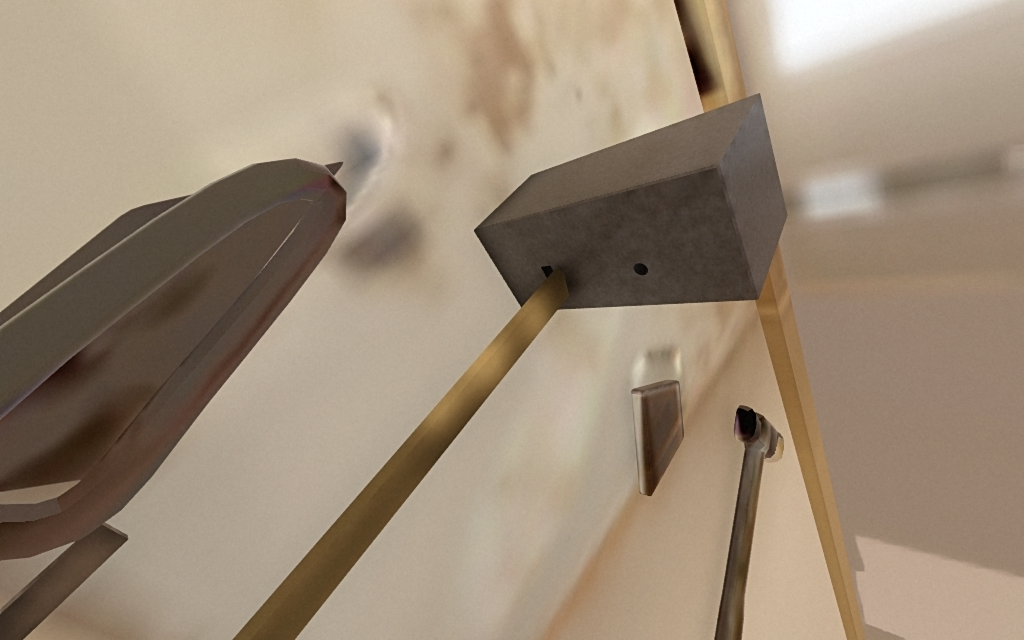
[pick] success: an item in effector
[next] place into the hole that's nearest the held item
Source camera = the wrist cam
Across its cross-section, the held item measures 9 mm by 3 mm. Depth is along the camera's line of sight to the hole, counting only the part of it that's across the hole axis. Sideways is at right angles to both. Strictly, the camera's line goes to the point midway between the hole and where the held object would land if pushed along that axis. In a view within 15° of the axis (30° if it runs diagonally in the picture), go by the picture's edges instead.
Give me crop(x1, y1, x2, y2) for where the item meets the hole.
crop(500, 260, 630, 390)
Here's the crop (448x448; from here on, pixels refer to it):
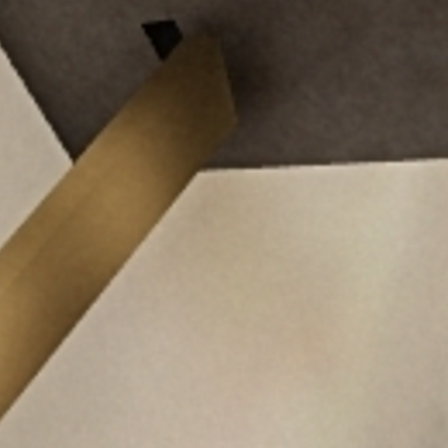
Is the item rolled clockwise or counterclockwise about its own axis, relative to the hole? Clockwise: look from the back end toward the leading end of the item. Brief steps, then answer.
Across its leading end, its midline runs from (198, 75) to (228, 81)
Matched to the hole, that would run from (200, 79) to (227, 77)
So it's rolled about 16° clockwise
Final answer: clockwise
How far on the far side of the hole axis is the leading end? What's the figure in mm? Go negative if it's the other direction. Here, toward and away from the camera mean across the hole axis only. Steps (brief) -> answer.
Leading end at (213, 78), hole at (181, 66)
Gap along the axis ≈ 0.4 mm
Pushed straight in, it lands at (215, 75)
Its miss has a component of 13.4 px toward the camera
Scale that way ≈ 7.6 px/mm
Offset = 13.4 / 7.6 = 1.8 mm
Final answer: -1.8
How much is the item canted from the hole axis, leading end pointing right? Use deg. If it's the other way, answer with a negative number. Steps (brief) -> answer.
Leading end at (213, 78)
20 mm back along its center line: (86, 231)
If it were straight, that would be at (94, 236)
The difference has a component of 9.6 px left
At about 12.85 px/mm, that's 9.6 / 12.85 = 0.7 mm
Its back end leans asin(0.7 / 20) = 2° that way, so its leading end points right
Final answer: 2
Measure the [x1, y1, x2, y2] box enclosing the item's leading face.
[187, 33, 238, 122]
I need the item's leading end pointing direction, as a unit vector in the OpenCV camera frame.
[0.56, -0.64, 0.53]
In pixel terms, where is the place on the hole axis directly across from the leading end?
(179, 69)
